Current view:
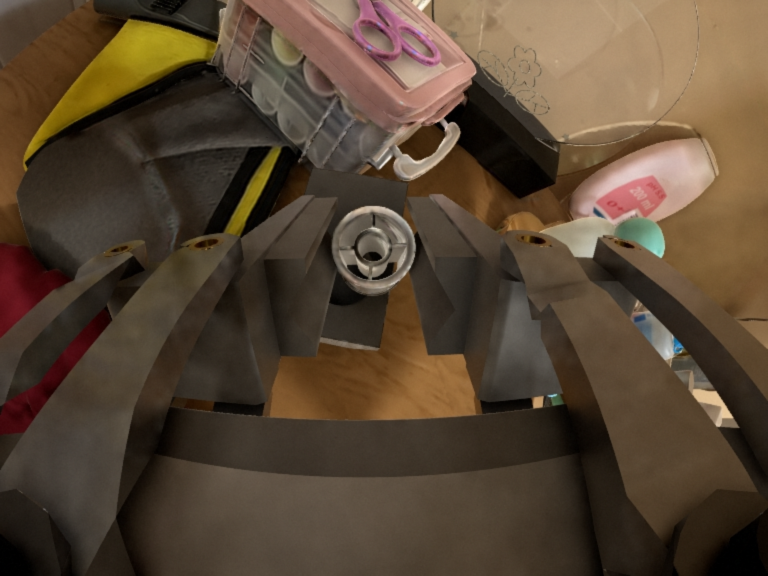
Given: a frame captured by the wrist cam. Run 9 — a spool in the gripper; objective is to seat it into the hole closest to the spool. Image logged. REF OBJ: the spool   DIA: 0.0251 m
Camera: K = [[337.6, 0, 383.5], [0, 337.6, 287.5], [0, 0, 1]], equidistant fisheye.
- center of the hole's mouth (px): (343, 273)
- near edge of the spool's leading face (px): (375, 295)
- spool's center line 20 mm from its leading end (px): (372, 254)
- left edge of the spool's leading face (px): (339, 265)
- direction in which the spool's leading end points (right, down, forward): [-0.04, 0.07, 1.00]
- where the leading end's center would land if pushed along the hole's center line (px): (371, 266)
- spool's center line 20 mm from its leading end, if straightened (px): (373, 245)
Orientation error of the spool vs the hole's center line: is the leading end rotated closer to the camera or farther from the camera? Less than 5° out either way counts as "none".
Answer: farther
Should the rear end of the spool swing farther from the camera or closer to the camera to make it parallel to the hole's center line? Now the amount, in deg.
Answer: 8° farther
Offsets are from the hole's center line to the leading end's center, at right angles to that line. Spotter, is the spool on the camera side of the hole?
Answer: No
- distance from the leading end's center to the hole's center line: 12 mm
